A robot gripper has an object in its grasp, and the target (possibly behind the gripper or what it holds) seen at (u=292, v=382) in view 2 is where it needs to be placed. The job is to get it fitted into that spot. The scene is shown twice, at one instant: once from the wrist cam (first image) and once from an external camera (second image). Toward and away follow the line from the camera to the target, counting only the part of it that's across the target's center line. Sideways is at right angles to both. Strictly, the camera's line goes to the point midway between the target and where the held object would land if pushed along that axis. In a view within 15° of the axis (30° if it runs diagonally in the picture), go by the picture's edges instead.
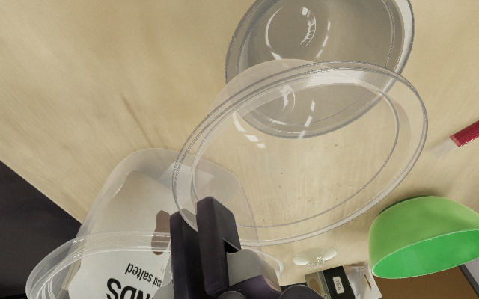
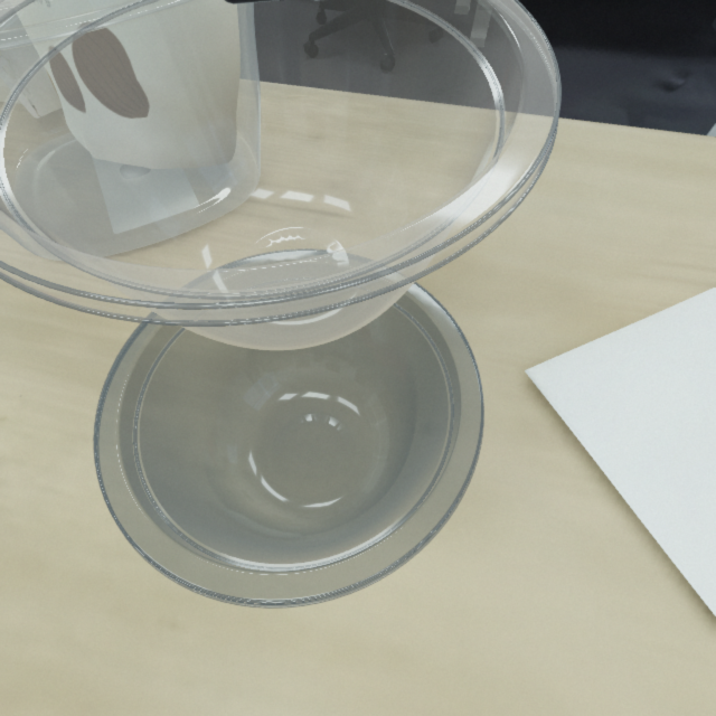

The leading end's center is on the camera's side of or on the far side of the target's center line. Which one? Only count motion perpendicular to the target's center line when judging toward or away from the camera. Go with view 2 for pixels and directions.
Far side

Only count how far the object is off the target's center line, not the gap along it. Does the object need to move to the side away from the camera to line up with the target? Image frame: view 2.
No

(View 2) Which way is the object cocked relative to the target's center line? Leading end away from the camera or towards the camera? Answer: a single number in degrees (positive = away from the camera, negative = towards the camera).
5

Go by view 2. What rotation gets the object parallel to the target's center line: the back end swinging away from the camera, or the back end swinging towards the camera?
Away
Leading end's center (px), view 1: (266,106)
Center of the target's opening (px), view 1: (317,72)
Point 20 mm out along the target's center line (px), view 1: (330,94)
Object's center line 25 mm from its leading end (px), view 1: (280,136)
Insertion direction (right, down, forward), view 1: [-0.11, -0.72, 0.68]
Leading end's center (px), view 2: (294,269)
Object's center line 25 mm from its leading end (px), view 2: (279,197)
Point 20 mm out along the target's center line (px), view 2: (278,338)
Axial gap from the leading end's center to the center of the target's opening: 8 mm
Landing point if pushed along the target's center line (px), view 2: (298,290)
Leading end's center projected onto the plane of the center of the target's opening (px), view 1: (263,96)
